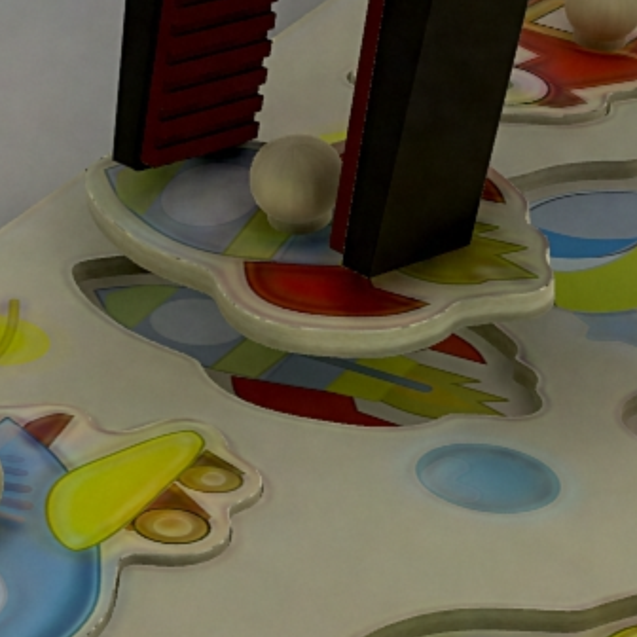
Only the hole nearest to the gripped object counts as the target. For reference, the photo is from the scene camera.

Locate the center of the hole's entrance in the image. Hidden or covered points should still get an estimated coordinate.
(310, 334)

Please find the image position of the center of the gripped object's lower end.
(323, 246)

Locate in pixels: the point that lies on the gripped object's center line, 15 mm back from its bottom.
(317, 156)

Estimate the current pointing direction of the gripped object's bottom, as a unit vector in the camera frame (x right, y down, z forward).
[0.06, 0.79, 0.60]

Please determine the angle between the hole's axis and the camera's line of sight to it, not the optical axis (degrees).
64.0°

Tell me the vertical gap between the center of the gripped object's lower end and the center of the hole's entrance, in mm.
13.8 mm

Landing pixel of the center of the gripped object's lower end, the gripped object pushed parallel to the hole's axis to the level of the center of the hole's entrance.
(313, 335)

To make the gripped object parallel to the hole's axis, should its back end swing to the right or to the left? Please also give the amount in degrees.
right, 8.5°

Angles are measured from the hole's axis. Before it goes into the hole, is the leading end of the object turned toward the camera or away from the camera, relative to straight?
away

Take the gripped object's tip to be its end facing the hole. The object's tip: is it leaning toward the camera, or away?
away

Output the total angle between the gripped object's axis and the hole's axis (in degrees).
14.3°
